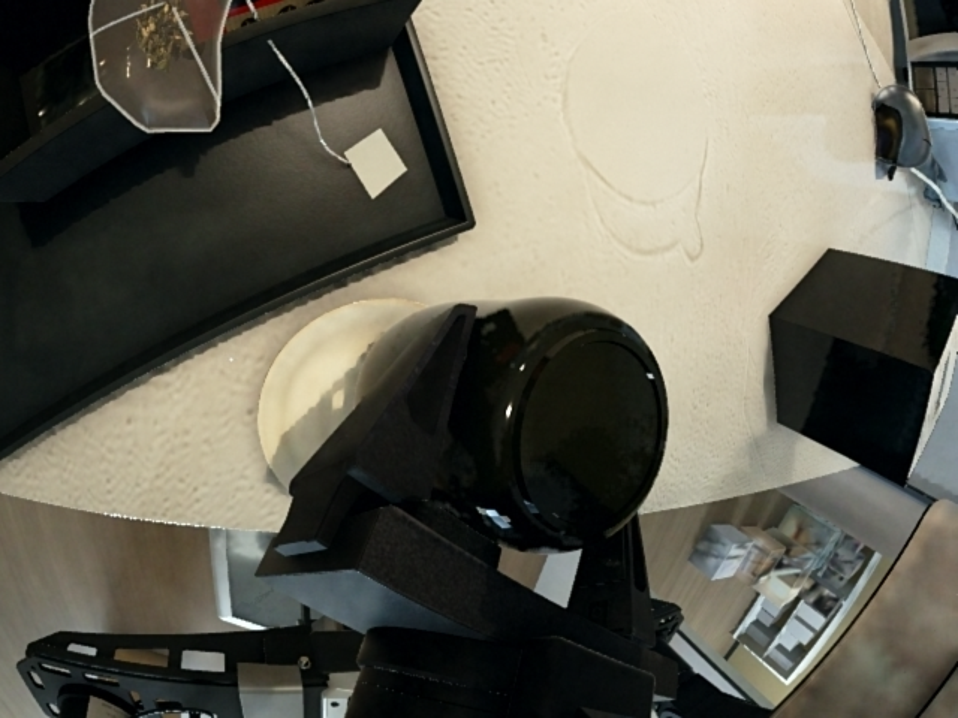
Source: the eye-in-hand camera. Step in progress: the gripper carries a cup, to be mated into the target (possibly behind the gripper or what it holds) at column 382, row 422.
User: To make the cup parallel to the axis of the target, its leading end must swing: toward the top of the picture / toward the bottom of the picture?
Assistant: up
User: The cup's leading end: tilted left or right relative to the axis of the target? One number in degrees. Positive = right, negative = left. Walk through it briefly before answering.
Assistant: Leading end at (451, 406)
50 mm back along its center line: (515, 418)
If it were straight, that would be at (500, 462)
The difference has a component of 18.0 px right
At about 2.67 px/mm, that's 18.0 / 2.67 = 6.7 mm
Its rear end leans asin(6.7 / 50) = 8° that way, so its leading end points left
=> -8
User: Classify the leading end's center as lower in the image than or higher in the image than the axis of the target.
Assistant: higher
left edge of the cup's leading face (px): (353, 424)
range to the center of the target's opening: 21.2 cm
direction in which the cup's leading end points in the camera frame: [-0.50, 0.00, 0.87]
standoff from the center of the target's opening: 17.9 mm
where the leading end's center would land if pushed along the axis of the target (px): (438, 391)
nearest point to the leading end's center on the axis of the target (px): (390, 439)
